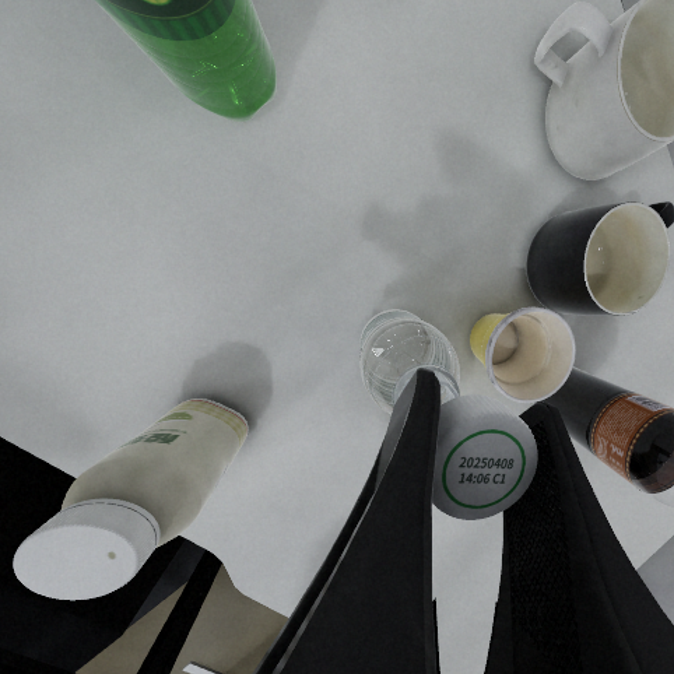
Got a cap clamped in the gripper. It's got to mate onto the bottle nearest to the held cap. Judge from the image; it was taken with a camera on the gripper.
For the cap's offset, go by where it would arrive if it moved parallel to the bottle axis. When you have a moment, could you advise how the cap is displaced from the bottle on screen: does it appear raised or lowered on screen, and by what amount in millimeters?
Raised, 9.2 mm
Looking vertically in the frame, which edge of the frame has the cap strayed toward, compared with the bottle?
The top edge
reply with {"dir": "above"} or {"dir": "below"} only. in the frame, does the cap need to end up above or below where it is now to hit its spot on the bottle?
{"dir": "below"}
